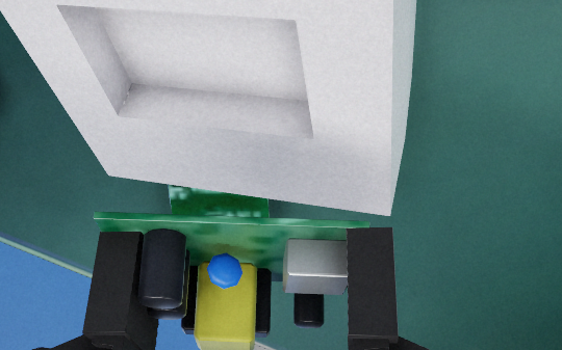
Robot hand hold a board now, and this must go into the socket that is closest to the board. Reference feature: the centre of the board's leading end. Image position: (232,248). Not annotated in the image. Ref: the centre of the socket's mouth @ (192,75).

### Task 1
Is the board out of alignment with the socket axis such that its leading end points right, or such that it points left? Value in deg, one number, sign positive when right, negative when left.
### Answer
-13
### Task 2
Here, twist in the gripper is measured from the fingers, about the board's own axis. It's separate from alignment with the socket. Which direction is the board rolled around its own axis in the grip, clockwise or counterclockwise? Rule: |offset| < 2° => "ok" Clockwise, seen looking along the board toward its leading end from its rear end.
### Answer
Clockwise
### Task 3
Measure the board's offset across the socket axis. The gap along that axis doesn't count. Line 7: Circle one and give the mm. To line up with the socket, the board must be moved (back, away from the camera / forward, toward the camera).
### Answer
Forward, toward the camera, 3.2 mm
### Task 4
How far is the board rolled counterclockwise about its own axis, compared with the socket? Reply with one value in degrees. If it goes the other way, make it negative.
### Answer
-11
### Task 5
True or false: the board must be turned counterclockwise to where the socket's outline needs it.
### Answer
True
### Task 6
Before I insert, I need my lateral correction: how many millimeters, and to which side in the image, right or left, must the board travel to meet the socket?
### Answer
19.0 mm, left
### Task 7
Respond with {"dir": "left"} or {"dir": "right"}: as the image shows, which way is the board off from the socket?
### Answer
{"dir": "right"}
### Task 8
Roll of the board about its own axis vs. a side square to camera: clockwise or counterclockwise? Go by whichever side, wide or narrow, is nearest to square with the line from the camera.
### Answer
Counterclockwise
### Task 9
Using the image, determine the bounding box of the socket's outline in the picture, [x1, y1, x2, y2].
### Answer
[55, 4, 314, 139]
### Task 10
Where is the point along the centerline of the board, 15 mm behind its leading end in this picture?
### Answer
(229,323)
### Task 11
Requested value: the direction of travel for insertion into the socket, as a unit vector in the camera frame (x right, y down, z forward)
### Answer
[0.26, -0.86, 0.43]
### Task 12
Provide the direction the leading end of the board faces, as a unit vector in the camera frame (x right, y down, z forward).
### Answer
[0.04, -0.93, 0.37]
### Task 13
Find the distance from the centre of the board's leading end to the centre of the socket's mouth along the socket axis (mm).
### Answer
33.7 mm
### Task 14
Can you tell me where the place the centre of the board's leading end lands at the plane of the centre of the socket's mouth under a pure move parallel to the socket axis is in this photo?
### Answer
(273,112)
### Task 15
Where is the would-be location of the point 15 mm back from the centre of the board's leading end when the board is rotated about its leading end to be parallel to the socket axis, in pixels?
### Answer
(211,319)
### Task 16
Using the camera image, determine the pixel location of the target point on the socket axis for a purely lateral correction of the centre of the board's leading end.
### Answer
(142,212)
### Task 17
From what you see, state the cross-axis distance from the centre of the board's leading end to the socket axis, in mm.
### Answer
19.3 mm
